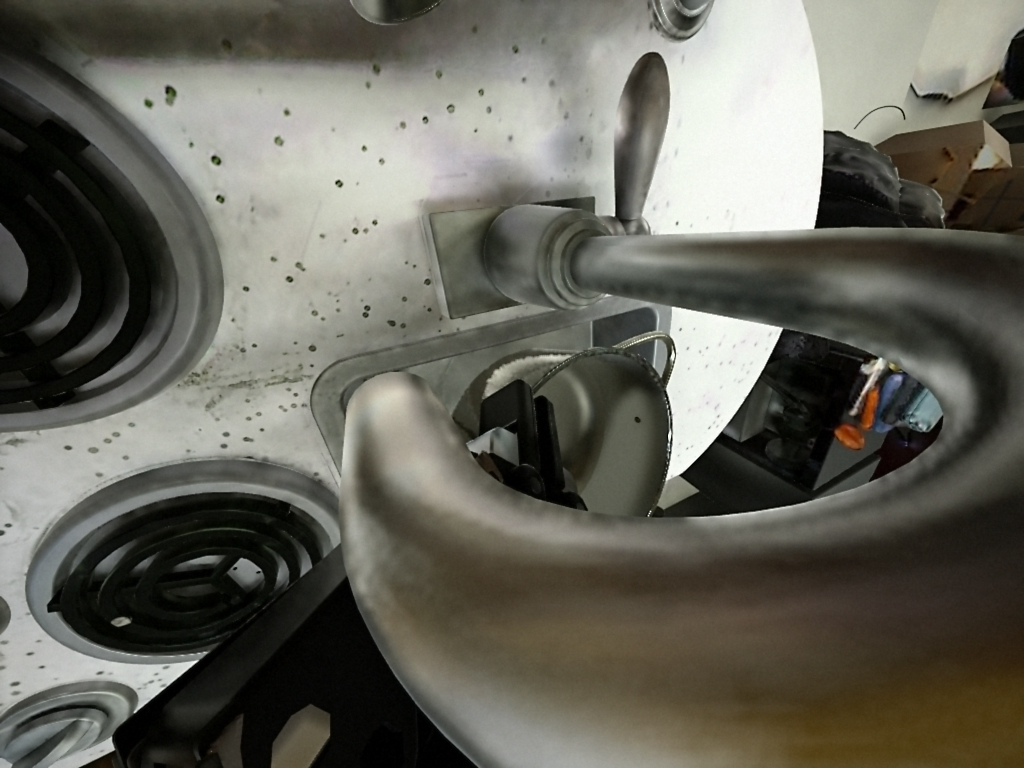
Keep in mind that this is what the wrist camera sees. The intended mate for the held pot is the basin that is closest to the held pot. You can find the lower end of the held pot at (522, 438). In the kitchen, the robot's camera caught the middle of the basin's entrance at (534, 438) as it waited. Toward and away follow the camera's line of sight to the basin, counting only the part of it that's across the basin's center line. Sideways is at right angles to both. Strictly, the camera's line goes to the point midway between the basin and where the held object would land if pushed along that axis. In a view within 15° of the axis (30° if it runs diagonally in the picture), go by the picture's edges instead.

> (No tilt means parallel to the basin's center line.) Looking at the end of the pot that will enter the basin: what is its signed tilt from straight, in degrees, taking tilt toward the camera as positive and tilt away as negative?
-3°
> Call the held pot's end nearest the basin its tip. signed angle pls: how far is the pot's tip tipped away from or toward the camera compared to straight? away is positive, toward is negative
+3°
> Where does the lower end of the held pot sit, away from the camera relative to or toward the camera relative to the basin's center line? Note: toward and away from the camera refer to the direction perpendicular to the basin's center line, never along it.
toward
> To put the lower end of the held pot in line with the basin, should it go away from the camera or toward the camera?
away
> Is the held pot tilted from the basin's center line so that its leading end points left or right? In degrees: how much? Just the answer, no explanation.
13° left
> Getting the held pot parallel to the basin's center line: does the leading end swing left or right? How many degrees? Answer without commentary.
13° right
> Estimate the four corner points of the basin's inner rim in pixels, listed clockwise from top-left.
(332, 386), (660, 302), (643, 466), (408, 573)
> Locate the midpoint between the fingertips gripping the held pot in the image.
(515, 401)
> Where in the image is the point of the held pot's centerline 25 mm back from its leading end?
(547, 453)
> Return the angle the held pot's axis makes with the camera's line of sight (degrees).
41
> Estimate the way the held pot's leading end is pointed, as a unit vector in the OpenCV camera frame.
[-0.55, -0.19, 0.82]
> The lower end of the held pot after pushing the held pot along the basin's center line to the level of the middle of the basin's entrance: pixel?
(508, 421)
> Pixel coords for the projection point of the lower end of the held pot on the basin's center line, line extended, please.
(550, 456)
